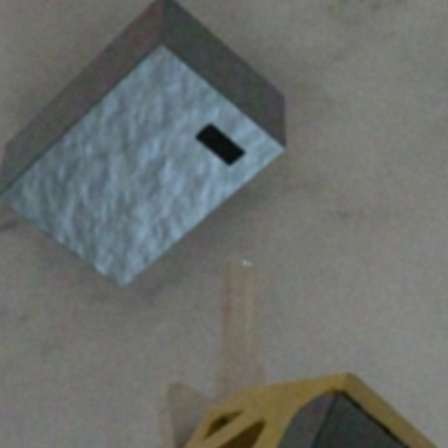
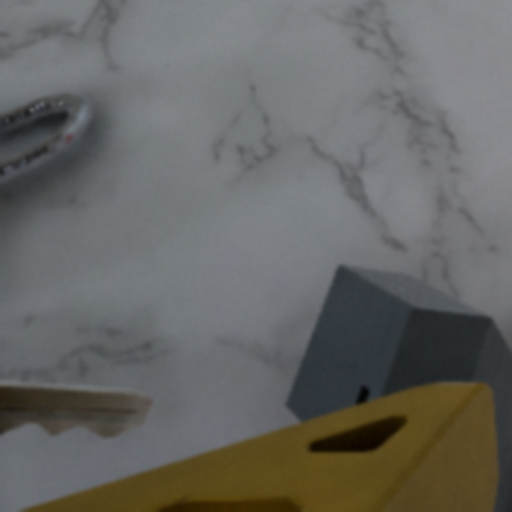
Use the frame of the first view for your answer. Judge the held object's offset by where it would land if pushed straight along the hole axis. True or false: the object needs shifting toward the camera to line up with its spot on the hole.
False
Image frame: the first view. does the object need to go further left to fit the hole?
yes
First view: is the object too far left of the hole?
no
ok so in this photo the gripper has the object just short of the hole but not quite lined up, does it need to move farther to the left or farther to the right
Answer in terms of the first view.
farther to the left
